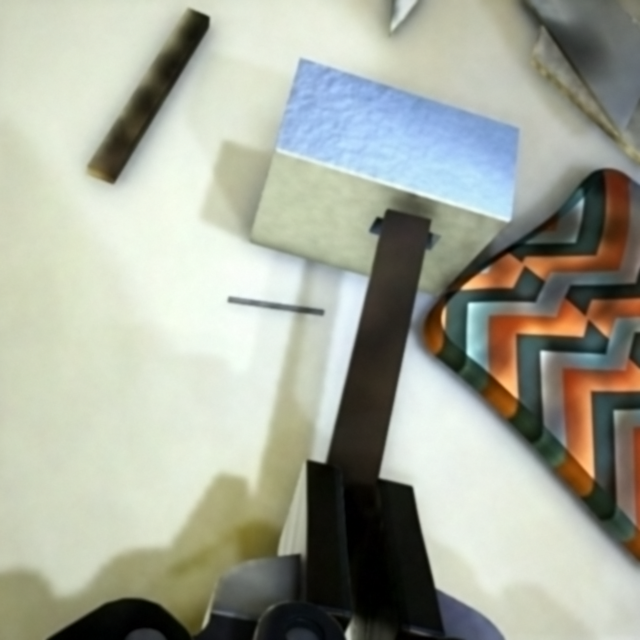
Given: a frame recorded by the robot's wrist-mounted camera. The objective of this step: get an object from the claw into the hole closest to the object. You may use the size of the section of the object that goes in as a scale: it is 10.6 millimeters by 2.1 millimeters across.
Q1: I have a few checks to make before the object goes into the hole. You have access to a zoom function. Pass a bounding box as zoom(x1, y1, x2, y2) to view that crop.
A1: zoom(290, 140, 560, 410)
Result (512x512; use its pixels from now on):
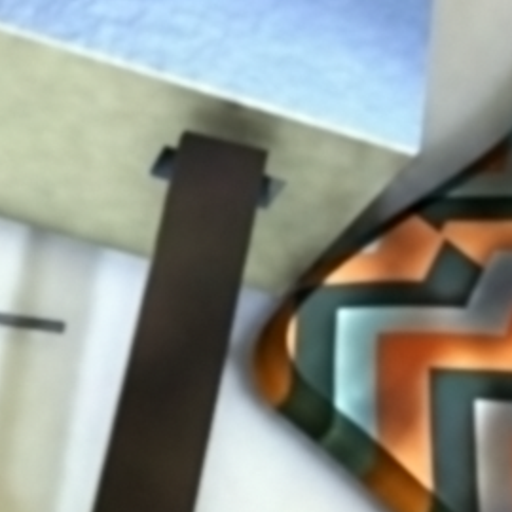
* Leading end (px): (224, 141)
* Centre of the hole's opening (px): (216, 178)
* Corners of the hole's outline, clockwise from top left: (164, 144), (288, 181), (266, 209), (147, 174)
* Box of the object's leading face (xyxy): [180, 125, 268, 157]
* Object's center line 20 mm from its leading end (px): (191, 296)
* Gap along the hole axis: 1.1 mm
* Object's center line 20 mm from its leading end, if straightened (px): (199, 290)
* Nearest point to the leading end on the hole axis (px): (215, 185)
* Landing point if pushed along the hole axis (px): (225, 133)
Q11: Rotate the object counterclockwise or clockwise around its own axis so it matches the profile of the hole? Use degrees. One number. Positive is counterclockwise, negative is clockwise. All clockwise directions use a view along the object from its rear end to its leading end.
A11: -1
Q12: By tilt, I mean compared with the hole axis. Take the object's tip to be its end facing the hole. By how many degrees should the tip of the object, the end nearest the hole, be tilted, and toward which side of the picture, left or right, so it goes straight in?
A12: 2° to the left
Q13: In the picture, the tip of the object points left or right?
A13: right
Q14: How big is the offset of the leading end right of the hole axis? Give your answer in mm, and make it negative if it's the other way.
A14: 0.2
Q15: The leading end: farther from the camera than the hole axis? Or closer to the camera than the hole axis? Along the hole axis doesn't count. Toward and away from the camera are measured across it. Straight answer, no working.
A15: Closer
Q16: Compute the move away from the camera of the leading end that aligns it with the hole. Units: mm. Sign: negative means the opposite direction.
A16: 10.0
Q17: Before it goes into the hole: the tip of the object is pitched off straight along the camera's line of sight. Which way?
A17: Toward the lens
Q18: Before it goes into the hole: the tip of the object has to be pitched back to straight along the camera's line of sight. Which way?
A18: Away from the lens
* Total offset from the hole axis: 10.0 mm
